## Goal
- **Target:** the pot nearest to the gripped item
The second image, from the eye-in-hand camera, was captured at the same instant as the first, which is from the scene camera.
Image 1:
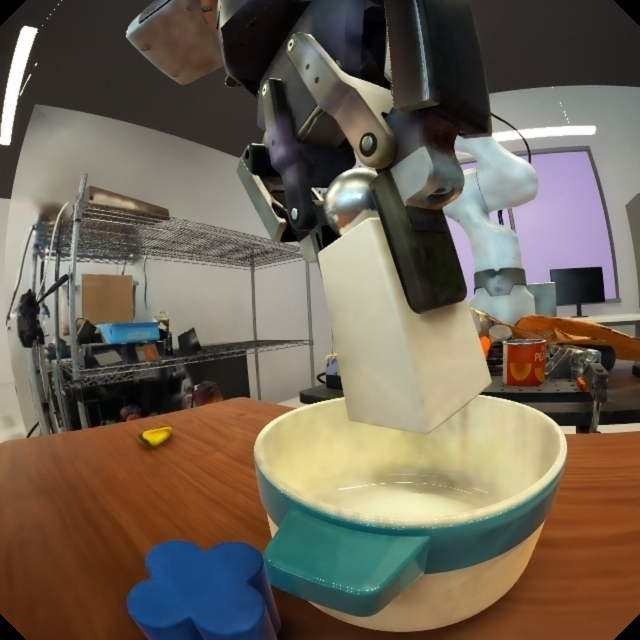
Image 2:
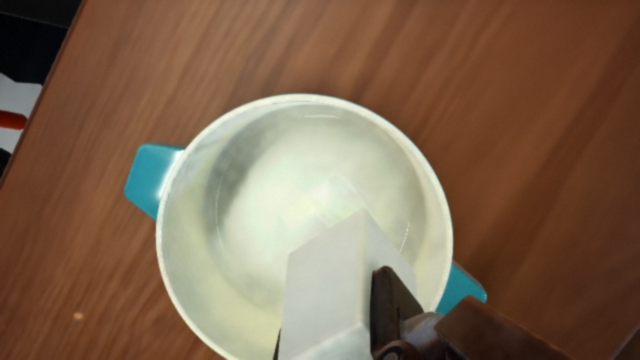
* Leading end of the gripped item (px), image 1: (421, 404)
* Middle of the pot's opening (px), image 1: (410, 427)
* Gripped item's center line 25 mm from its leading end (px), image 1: (402, 330)
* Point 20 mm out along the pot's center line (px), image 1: (411, 379)
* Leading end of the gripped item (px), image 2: (352, 264)
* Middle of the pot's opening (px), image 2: (300, 246)
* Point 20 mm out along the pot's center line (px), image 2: (293, 263)
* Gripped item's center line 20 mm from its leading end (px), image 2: (351, 296)
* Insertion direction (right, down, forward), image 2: [0.09, -0.17, 0.98]
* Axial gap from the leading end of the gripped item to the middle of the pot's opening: 15.9 mm
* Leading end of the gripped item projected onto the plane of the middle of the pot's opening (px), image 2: (353, 250)
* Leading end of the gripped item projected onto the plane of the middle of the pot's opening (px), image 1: (419, 449)

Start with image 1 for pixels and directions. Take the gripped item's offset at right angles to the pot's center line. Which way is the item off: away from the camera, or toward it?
toward

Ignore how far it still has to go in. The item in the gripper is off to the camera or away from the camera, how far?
To the camera, 21.8 mm.

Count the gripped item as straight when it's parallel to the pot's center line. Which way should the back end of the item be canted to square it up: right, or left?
It should be canted right.

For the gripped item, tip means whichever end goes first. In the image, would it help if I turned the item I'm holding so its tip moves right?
No
